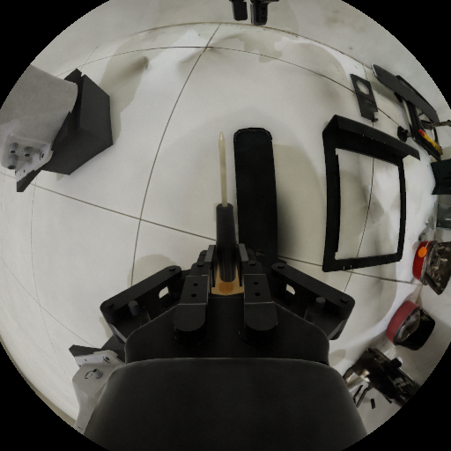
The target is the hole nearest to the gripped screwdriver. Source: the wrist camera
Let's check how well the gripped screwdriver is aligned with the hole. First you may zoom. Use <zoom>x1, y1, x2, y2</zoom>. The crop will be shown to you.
<zoom>170, 210, 290, 330</zoom>
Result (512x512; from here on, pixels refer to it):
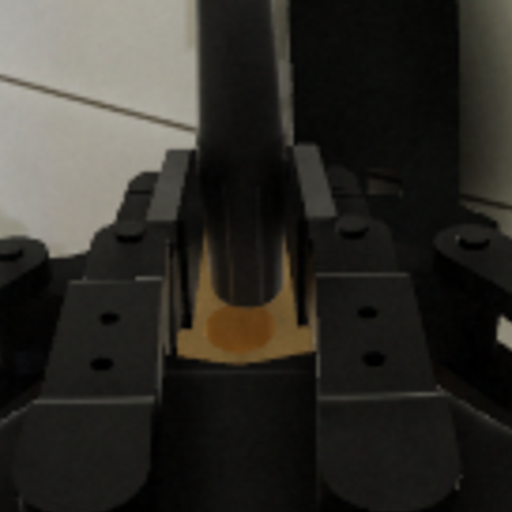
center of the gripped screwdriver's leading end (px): [247, 286]
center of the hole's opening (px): [239, 327]
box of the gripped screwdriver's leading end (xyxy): [214, 262, 280, 312]
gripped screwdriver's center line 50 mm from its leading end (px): [240, 126]
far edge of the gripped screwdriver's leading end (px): [246, 262]
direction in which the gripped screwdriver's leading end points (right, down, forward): [0.04, 0.83, 0.55]
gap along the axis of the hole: 20.9 mm
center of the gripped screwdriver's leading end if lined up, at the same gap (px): [236, 270]
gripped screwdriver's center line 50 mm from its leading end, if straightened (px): [239, 108]
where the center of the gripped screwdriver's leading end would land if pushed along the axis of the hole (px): [249, 344]
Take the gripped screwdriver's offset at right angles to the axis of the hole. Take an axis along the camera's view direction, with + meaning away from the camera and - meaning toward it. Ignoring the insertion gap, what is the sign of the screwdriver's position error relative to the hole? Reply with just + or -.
-
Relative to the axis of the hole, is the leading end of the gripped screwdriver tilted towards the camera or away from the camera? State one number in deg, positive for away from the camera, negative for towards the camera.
8
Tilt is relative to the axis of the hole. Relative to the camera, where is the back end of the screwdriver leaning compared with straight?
Toward the camera
